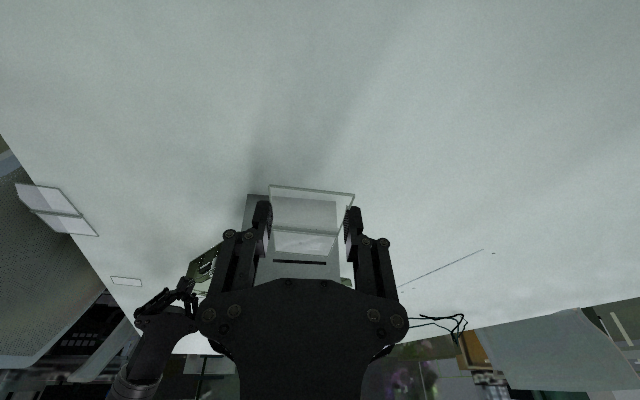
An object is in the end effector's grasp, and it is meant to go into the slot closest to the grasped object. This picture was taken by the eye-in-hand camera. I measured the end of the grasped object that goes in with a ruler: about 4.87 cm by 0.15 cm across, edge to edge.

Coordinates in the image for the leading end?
[302, 253]
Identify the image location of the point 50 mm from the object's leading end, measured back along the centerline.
[305, 232]
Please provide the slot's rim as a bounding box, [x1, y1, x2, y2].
[272, 259, 326, 264]
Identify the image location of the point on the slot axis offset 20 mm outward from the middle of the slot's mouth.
[302, 253]
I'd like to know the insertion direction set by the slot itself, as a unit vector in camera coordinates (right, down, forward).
[-0.17, 0.56, 0.81]
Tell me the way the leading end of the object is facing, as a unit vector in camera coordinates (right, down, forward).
[-0.11, 0.50, 0.86]
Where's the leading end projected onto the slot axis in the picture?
[301, 256]
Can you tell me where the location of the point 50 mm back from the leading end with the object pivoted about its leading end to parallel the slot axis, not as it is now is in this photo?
[309, 227]
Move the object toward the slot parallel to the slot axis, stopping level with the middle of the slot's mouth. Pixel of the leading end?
[300, 259]
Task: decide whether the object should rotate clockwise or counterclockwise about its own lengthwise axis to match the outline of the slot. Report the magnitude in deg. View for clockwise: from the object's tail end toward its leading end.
Counterclockwise, 4°
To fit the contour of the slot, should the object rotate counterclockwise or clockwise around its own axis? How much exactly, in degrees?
Counterclockwise, 4°
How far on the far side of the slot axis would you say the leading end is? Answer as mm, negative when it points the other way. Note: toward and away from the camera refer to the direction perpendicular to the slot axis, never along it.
+2
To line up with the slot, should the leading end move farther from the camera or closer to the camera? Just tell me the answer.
Closer
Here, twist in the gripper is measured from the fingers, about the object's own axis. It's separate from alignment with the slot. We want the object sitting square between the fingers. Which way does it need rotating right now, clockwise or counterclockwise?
It needs rotating counterclockwise, by 2°.
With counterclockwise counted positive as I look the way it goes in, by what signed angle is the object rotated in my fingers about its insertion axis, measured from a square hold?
-2°
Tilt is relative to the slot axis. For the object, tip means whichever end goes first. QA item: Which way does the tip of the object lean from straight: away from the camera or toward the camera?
The tip leans 5° away from the camera.
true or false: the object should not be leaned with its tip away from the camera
true
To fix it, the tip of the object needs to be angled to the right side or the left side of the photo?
It needs to be angled to the left side.
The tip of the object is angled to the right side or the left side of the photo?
It is angled to the right side.
